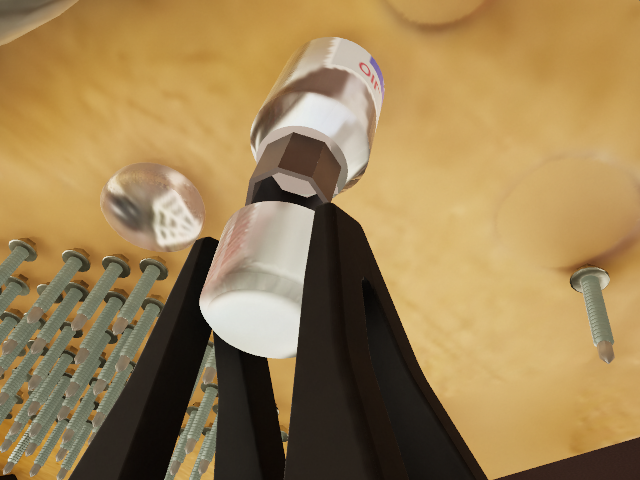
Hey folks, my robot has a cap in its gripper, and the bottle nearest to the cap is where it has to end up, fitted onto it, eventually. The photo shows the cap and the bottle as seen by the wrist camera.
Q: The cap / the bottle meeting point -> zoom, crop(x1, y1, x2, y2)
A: crop(150, 110, 470, 430)
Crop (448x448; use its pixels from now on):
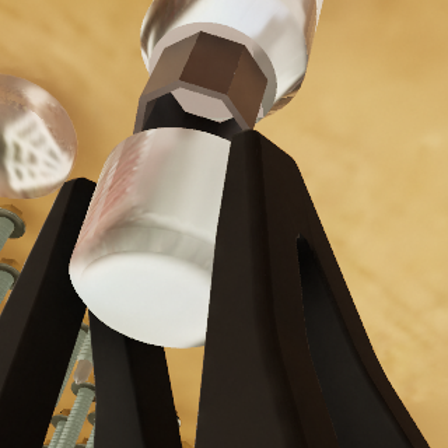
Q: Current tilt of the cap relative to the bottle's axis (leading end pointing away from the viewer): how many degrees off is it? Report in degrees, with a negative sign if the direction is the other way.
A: -5
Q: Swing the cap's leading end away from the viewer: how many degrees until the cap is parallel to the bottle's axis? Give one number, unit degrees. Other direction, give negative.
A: 5
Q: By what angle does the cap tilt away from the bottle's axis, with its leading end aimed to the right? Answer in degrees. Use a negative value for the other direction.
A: -3
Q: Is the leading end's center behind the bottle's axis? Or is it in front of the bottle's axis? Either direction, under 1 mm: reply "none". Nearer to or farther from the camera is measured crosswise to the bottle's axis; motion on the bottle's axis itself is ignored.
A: In front
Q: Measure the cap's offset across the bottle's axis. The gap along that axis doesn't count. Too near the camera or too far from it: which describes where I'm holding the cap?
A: Too near the camera.
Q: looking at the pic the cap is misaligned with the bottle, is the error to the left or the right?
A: to the right
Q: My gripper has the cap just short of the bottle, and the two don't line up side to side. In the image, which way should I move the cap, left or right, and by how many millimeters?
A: Left, 3.2 mm
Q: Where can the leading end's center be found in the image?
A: (190,192)
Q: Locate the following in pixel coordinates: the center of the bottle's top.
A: (191,133)
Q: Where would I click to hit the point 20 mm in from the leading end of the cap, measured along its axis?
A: (159,300)
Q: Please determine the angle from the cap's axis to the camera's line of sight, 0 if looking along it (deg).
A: 49 degrees
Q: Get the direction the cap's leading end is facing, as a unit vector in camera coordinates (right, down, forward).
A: [0.16, -0.72, 0.68]
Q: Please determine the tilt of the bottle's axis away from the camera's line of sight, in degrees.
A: 40 degrees
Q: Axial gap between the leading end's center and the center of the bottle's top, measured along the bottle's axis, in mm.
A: 19.9 mm
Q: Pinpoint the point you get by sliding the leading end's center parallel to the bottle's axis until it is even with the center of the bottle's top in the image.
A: (217,115)
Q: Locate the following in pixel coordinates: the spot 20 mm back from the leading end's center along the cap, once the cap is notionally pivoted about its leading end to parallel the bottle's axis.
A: (154,290)
